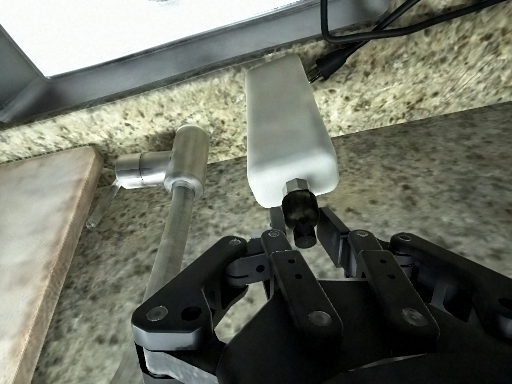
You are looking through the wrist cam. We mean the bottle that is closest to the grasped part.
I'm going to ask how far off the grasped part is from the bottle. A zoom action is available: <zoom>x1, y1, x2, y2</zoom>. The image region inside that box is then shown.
<zoom>240, 160, 360, 280</zoom>
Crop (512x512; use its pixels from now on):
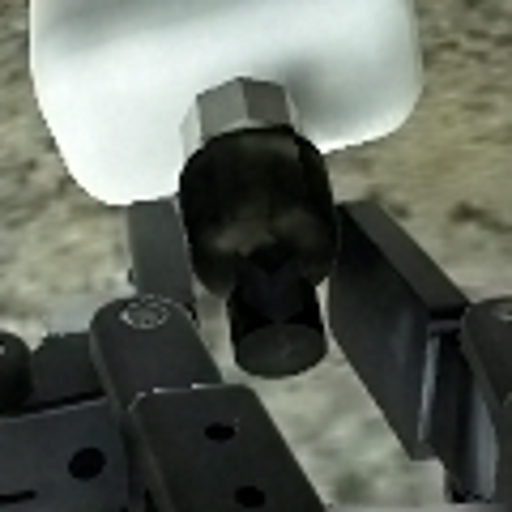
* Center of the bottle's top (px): (246, 159)
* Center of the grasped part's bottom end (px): (251, 180)
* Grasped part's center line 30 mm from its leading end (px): (280, 351)
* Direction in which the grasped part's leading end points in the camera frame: [-0.02, -0.76, 0.65]
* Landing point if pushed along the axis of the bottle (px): (245, 147)
